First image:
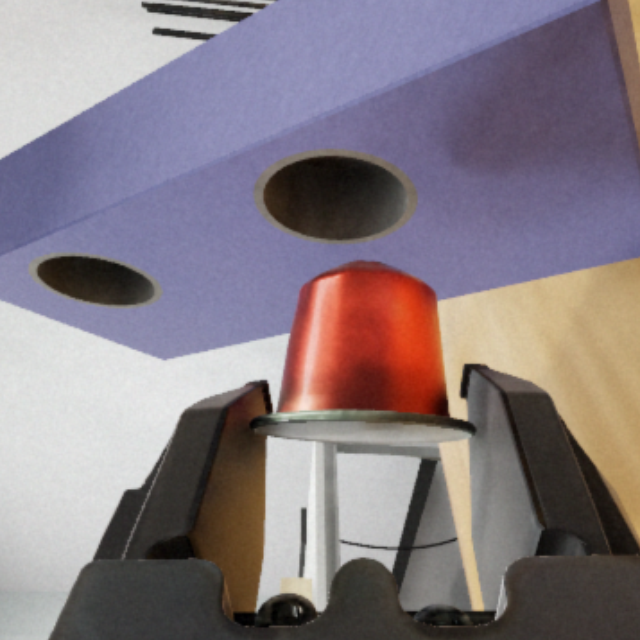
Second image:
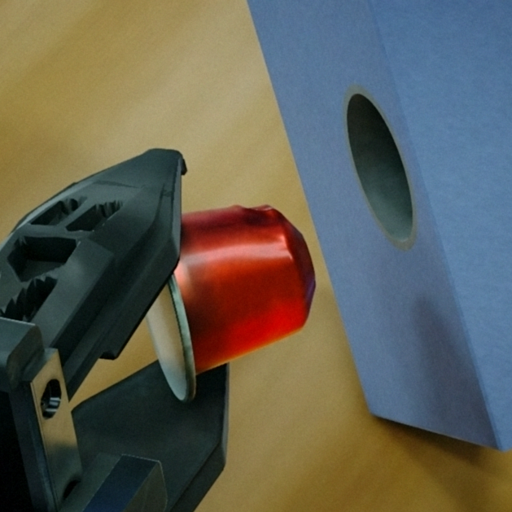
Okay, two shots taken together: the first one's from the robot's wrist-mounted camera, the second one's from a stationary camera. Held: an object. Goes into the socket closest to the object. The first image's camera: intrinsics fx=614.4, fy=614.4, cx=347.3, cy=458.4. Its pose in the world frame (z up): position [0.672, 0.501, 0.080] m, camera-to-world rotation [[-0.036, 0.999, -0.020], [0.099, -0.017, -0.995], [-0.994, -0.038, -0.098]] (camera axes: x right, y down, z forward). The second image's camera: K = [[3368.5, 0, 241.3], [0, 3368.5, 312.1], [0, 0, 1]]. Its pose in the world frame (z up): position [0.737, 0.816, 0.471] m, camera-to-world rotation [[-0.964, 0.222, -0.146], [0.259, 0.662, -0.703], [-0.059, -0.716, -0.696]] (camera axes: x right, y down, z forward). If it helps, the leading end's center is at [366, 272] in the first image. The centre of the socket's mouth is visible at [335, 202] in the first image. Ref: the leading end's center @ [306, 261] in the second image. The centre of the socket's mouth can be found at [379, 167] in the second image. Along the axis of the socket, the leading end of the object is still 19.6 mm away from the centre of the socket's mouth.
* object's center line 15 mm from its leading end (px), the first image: [364, 360]
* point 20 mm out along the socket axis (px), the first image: [333, 301]
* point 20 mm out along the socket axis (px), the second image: [276, 202]
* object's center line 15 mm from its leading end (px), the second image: [224, 282]
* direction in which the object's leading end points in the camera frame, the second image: [0.95, -0.25, 0.17]
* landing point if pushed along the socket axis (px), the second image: [407, 226]
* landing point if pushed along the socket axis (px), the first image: [368, 167]
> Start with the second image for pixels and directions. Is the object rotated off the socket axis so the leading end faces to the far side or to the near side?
near side
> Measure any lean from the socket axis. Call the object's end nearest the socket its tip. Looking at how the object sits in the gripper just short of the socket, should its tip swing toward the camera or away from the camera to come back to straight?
Its tip should swing 4.5° away from the camera.
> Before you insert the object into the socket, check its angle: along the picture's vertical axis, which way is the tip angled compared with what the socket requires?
Down
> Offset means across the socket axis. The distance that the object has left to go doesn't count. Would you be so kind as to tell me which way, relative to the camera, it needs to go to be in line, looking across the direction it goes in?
Away from the camera
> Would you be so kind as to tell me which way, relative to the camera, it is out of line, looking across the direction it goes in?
Toward the camera
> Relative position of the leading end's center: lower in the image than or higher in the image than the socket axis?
lower
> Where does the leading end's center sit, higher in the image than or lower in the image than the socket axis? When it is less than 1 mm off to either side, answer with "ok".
lower
